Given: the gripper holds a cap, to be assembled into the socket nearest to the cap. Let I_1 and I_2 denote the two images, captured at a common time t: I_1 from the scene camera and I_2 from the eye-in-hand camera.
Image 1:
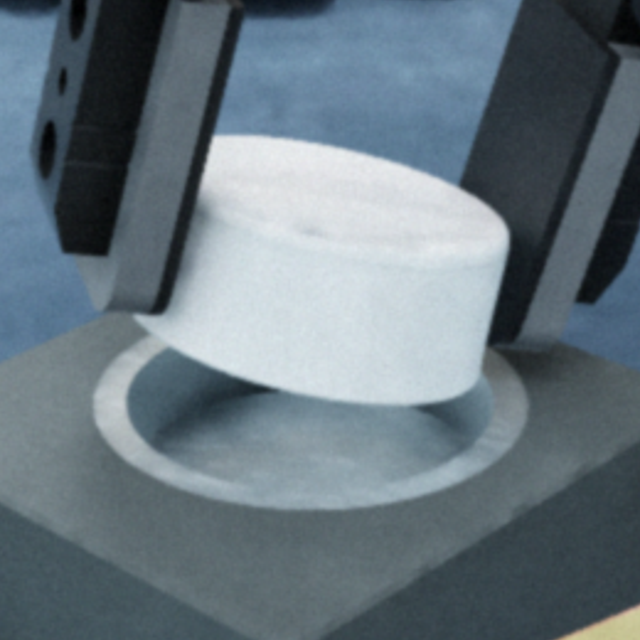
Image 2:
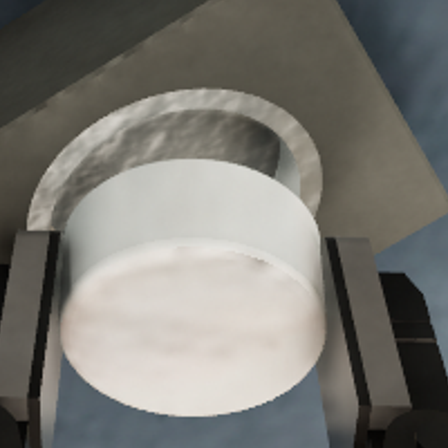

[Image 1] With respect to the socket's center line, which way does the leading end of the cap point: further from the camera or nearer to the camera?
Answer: Nearer
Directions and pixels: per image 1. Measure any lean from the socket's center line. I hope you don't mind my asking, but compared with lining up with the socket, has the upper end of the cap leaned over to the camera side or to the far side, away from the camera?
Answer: Far side
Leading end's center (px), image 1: (301, 333)
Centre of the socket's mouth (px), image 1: (308, 397)
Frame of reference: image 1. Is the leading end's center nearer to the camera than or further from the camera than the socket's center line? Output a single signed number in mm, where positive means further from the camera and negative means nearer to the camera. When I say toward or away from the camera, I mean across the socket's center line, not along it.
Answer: 1.6
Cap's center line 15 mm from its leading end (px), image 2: (191, 327)
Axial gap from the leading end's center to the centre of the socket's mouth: 7.3 mm
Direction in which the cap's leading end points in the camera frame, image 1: [-0.18, 0.92, 0.35]
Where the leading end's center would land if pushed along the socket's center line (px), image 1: (301, 390)
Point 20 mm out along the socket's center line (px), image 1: (308, 237)
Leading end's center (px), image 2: (190, 251)
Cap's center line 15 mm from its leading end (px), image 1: (331, 208)
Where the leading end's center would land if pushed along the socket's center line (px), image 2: (178, 220)
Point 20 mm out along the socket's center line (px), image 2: (212, 301)
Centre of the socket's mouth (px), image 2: (177, 212)
